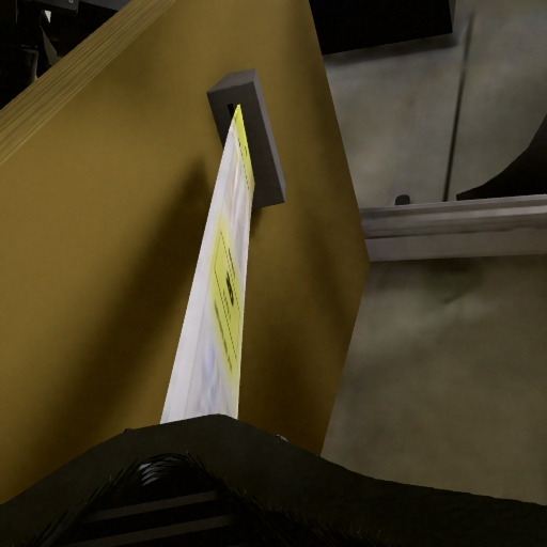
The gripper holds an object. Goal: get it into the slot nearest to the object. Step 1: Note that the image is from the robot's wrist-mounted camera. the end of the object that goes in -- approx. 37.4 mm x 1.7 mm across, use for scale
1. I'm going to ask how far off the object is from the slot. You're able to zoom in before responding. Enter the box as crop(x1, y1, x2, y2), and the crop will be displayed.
crop(80, 0, 410, 330)
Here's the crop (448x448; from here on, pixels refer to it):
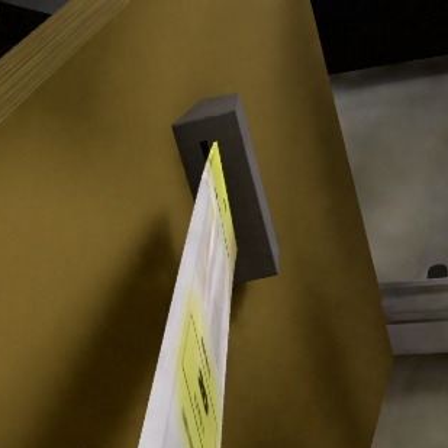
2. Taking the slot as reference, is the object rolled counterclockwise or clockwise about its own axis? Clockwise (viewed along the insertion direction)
clockwise
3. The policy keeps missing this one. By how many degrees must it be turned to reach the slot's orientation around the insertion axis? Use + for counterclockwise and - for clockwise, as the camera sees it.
4.1°
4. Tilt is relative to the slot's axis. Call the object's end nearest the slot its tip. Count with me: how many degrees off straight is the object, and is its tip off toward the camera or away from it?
6.7 degrees, away from the camera.
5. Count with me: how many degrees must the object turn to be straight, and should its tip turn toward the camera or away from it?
6.7 degrees, toward the camera.
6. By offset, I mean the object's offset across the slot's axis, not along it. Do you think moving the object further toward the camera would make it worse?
Yes
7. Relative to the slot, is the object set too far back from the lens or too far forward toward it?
Too far forward toward the lens, 6.8 mm.
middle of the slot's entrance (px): (217, 192)
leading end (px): (225, 197)
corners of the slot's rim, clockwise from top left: (199, 142), (207, 140), (235, 239), (227, 240)
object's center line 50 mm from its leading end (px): (220, 241)
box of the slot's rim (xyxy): [199, 140, 235, 240]
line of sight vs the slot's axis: 20.8°
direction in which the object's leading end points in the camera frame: [-0.01, -0.43, 0.90]
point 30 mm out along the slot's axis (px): (211, 224)
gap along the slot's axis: 21.1 mm
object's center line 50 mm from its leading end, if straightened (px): (215, 259)
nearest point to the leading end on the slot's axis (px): (213, 214)
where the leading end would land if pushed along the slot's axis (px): (229, 176)
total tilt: 6.7°
